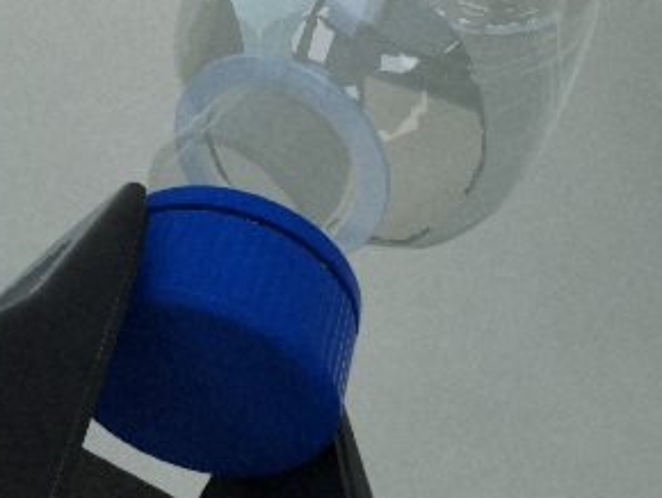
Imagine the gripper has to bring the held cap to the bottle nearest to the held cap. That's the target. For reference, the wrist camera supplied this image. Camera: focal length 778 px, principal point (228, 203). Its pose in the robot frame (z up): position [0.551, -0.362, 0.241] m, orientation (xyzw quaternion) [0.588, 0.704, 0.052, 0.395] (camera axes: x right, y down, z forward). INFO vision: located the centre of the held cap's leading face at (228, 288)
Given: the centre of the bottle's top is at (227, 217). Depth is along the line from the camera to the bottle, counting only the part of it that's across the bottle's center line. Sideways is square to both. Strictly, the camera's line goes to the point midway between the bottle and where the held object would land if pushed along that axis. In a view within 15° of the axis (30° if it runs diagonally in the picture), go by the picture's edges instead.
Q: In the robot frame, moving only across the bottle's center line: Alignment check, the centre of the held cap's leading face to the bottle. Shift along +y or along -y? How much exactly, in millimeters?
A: 5.5 mm -y
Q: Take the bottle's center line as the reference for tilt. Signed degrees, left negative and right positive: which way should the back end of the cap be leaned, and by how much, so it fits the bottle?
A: -15°
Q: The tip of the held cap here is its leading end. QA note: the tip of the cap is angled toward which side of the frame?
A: Left
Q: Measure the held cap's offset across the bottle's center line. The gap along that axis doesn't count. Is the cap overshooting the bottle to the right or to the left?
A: right
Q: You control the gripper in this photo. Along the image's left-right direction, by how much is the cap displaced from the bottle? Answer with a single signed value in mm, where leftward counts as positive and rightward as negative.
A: -5.4 mm
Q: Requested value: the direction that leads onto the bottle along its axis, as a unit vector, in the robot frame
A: [0.00, 0.00, -1.00]
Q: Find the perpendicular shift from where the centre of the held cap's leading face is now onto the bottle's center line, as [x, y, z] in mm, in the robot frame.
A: [-1.2, -5.5, 0.0]
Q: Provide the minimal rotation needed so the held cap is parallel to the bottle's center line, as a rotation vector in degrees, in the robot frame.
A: [15, -3, 0]
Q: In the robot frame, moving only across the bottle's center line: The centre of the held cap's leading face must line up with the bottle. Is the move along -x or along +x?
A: -x
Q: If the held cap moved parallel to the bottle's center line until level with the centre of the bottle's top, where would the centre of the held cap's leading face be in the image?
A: (267, 239)
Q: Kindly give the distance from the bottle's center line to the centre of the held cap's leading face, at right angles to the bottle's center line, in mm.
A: 5.6
